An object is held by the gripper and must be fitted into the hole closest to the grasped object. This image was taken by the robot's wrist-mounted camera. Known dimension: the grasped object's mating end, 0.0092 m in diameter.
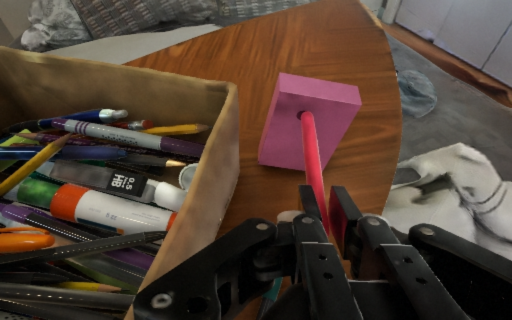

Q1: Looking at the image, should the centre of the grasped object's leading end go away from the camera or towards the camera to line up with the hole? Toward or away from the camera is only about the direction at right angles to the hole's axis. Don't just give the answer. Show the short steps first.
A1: Leading end at (306, 114), hole at (303, 115)
Gap along the axis ≈ 9.5 mm
Pushed straight in, it lands at (306, 105)
Its miss has a component of 9.4 px towards the camera
Scale that way ≈ 0.98 px/mm
Offset = 9.4 / 0.98 = 9.6 mm
Answer: away
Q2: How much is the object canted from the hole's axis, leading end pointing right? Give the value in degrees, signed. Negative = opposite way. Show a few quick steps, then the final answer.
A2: Leading end at (306, 114)
50 mm back along its center line: (312, 166)
If it were straight, that would be at (311, 170)
The difference has a component of 2.0 px right
At about 1.64 px/mm, that's 2.0 / 1.64 = 1.2 mm
Its rear end leans asin(1.2 / 50) = 1° that way, so its leading end points left
Answer: -1
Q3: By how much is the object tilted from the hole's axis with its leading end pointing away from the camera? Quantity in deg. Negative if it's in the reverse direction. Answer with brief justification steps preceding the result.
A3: Leading end at (306, 114)
50 mm back along its center line: (312, 166)
If it were straight, that would be at (311, 170)
The difference has a component of 3.5 px towards the camera
At about 0.97 px/mm, that's 3.5 / 0.97 = 3.6 mm
Its rear end leans asin(3.6 / 50) = 4° that way, so its leading end points away from the camera
Answer: 4
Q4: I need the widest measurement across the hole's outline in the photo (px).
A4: 14 px
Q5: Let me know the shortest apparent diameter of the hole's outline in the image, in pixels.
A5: 10 px
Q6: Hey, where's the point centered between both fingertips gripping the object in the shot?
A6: (318, 200)
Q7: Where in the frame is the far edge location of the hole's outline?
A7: (303, 120)
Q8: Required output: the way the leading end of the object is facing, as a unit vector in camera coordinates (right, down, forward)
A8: [0.04, -0.73, 0.68]
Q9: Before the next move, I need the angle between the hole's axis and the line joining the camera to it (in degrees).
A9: 44°
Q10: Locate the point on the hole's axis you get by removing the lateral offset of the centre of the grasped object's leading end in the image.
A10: (303, 124)
